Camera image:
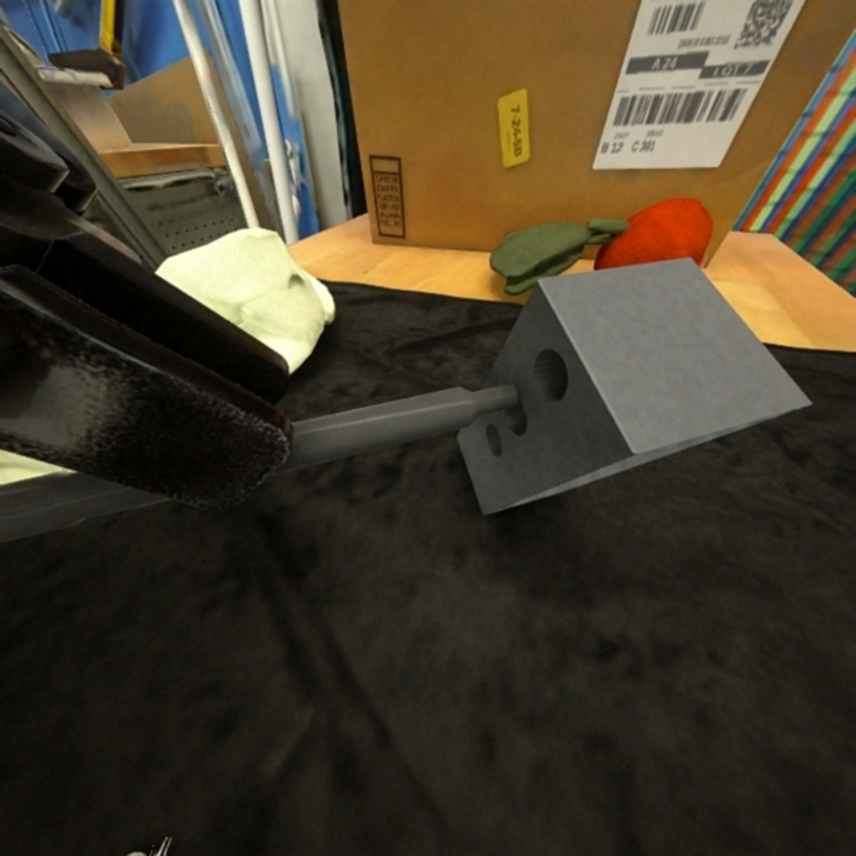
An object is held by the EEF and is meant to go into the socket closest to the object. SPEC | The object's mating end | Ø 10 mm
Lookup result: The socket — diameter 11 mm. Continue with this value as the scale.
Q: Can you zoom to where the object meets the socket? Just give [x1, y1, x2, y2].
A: [360, 300, 570, 510]
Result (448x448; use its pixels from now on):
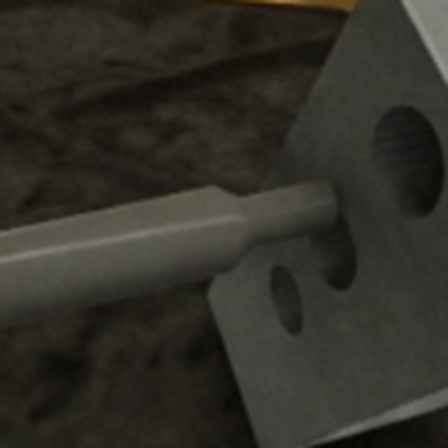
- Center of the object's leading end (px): [324, 205]
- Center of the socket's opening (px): [331, 247]
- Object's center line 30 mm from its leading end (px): [75, 262]
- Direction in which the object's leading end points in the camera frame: [0.96, -0.23, 0.17]
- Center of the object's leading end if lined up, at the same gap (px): [320, 250]
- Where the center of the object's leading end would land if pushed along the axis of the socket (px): [336, 202]

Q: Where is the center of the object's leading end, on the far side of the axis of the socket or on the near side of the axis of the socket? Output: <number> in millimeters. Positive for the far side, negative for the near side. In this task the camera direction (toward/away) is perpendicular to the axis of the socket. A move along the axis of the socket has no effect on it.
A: -4

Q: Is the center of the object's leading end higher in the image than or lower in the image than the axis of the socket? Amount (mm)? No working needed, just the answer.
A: Higher, 5 mm

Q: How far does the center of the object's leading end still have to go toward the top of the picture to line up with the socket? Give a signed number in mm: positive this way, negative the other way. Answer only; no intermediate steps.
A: -5
